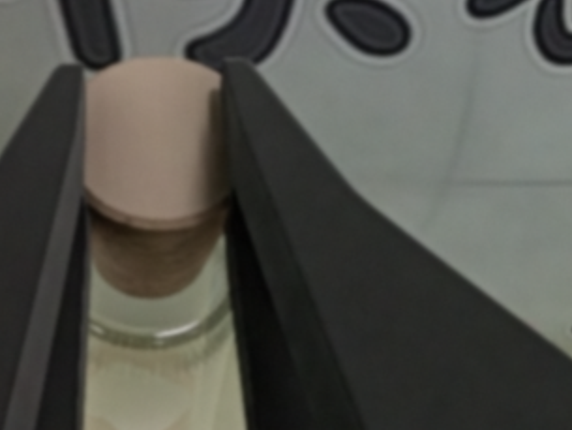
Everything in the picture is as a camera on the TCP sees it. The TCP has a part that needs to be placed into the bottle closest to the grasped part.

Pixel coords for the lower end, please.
(149, 247)
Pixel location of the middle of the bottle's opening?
(146, 262)
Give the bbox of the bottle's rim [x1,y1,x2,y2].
[69, 203, 223, 327]
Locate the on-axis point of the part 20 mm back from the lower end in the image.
(154, 186)
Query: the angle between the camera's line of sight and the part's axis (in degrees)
23
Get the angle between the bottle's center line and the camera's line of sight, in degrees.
34
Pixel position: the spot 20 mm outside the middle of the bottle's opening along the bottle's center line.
(151, 178)
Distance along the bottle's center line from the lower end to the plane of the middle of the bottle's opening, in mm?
3 mm
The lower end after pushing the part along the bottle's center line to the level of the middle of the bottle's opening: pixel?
(148, 258)
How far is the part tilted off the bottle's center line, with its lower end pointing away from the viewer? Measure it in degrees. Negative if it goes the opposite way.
12
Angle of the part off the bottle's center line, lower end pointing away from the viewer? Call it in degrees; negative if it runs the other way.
12
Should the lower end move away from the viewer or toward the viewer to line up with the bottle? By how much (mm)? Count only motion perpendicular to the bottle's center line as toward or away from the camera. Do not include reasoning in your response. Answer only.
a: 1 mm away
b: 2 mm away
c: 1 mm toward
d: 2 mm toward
c
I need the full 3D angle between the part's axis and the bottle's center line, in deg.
12
